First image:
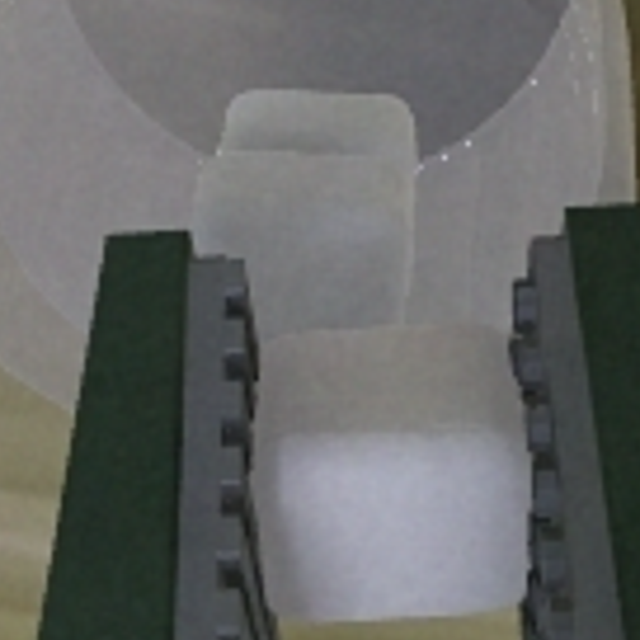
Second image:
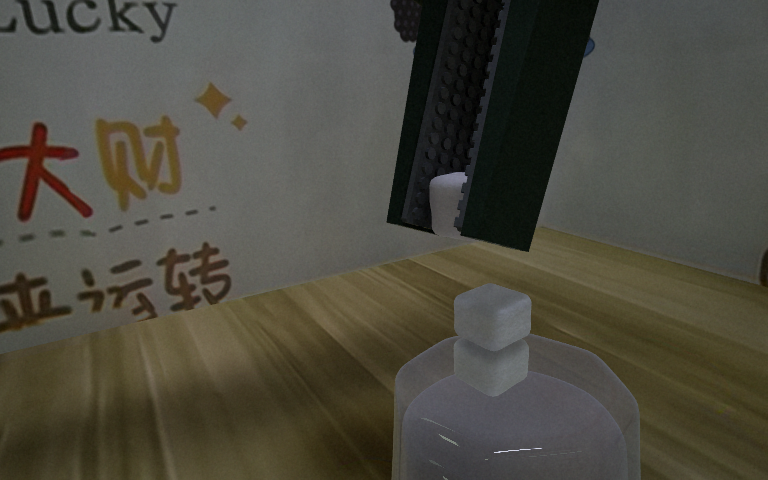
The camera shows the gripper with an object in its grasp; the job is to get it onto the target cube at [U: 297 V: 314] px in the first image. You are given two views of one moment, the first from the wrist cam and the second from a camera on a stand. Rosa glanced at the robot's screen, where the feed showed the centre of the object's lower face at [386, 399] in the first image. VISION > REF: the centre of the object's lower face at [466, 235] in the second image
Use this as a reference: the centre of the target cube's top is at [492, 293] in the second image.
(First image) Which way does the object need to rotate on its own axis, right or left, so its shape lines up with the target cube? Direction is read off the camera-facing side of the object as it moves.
right
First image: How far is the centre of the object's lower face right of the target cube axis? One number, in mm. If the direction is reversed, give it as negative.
+6.5
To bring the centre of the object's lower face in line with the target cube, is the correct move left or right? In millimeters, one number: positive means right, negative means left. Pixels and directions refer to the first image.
-6.5
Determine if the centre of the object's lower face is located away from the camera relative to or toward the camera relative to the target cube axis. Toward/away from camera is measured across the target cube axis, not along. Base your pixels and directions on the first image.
toward
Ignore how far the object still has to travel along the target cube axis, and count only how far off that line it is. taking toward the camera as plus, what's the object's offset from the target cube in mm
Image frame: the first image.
+2.7 mm
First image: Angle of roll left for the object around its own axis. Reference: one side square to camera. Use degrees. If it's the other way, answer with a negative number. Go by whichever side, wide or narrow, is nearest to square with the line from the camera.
+2
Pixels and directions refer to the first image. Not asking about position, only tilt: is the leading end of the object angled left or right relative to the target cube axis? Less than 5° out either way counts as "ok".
ok
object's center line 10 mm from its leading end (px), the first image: [390, 485]
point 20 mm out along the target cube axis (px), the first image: [282, 464]
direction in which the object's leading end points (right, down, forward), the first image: [-0.01, -0.56, 0.83]
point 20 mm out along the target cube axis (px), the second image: [491, 222]
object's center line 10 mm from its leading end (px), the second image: [464, 198]
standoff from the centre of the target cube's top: 15.9 mm
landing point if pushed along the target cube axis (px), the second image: [467, 290]
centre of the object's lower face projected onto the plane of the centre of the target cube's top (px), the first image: [386, 285]
